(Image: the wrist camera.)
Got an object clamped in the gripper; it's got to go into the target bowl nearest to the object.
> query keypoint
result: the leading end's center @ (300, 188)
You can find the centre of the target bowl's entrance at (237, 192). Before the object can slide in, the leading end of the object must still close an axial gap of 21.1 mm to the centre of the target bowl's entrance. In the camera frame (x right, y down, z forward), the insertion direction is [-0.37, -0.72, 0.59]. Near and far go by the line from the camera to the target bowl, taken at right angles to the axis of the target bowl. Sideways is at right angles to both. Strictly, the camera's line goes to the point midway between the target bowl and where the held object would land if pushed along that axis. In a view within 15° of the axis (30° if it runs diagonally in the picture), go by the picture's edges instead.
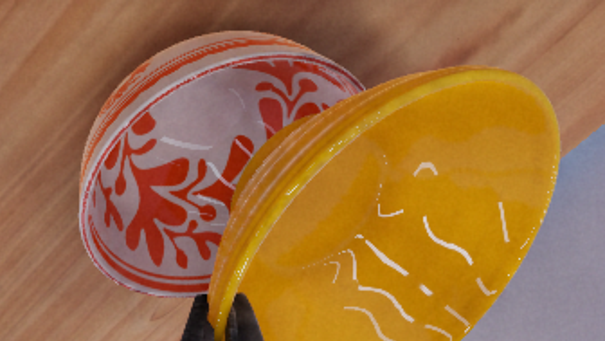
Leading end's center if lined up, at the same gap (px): (259, 233)
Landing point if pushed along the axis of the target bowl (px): (274, 148)
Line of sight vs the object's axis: 51°

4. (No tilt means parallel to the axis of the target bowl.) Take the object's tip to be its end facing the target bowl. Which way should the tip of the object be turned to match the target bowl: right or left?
Right

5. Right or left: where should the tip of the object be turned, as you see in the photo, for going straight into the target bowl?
right
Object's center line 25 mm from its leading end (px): (346, 229)
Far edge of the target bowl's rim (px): (284, 264)

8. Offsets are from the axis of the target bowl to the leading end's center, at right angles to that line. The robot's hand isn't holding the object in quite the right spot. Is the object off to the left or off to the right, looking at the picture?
It's off to the right.

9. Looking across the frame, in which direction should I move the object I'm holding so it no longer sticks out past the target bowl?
To the left.
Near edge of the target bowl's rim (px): (171, 93)

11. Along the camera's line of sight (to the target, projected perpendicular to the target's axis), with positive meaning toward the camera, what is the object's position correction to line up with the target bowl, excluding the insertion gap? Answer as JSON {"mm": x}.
{"mm": -10}
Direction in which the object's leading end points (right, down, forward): [-0.53, -0.57, 0.63]
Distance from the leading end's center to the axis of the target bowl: 22 mm
